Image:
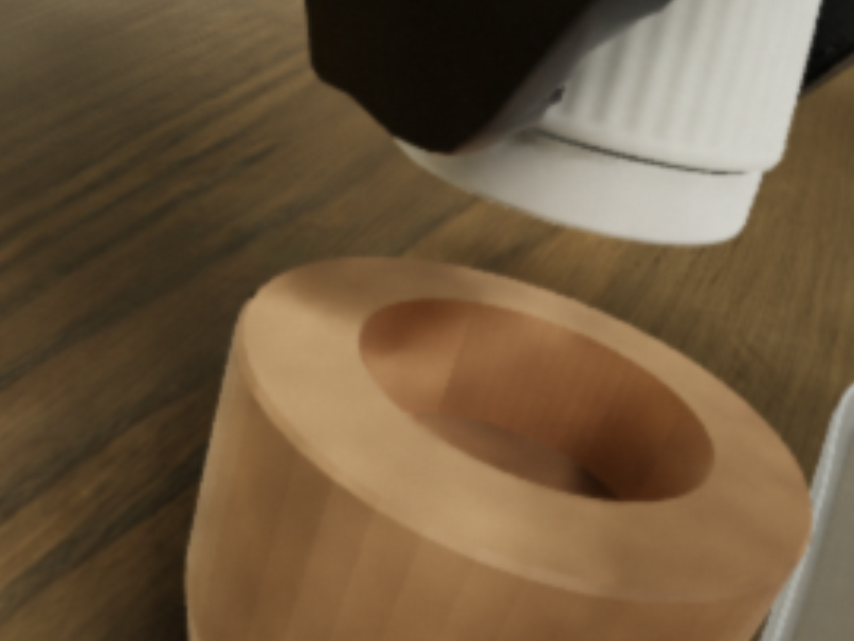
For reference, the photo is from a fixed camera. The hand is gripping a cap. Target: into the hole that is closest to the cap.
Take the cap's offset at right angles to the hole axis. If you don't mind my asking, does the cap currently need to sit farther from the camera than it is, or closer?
closer
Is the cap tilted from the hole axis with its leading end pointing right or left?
Right
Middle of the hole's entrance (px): (542, 386)
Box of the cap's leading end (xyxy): [390, 107, 742, 250]
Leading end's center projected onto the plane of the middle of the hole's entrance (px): (499, 358)
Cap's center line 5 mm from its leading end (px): (586, 108)
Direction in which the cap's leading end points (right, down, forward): [-0.19, 0.85, 0.48]
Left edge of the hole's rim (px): (367, 318)
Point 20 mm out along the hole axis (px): (629, 161)
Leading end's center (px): (570, 167)
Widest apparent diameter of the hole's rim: 378 px
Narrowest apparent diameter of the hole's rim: 156 px
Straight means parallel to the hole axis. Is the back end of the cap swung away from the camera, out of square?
No
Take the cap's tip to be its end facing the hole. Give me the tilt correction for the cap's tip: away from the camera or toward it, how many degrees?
Toward the camera, 7°
